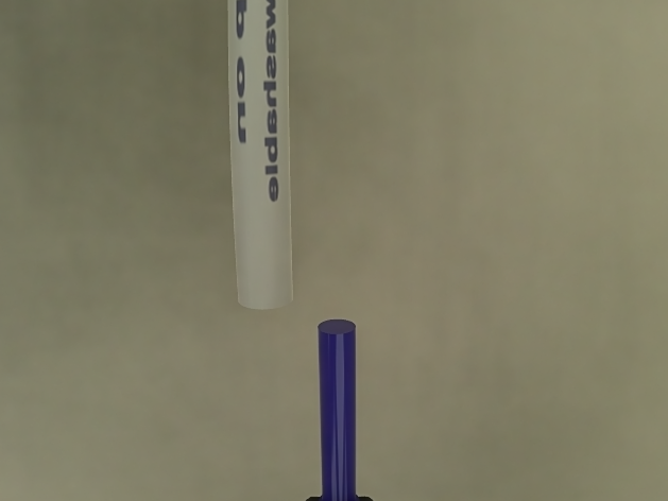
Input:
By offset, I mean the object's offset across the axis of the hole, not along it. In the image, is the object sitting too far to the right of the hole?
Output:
Yes
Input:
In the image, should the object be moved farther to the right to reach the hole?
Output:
No
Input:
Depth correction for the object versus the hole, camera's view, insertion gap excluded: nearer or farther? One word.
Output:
nearer
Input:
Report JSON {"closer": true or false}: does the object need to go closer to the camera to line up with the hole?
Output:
{"closer": true}
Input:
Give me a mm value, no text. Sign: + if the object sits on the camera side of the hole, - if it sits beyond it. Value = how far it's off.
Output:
-2.1
